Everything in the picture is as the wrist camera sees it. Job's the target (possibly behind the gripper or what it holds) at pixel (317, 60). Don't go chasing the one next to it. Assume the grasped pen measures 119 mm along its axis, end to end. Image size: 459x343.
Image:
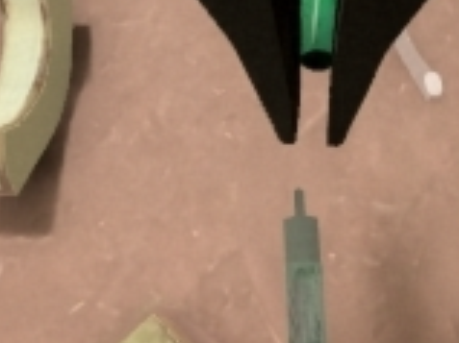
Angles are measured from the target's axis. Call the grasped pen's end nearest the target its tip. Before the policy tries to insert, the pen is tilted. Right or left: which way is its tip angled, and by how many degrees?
Left, 7 degrees
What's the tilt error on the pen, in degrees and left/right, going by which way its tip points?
7° left
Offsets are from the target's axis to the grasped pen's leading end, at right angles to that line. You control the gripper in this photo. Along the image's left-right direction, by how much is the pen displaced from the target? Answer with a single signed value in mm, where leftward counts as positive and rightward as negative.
+2.1 mm
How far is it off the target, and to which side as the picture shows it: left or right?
2.1 mm to the left
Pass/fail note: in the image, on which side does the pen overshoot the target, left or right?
Left
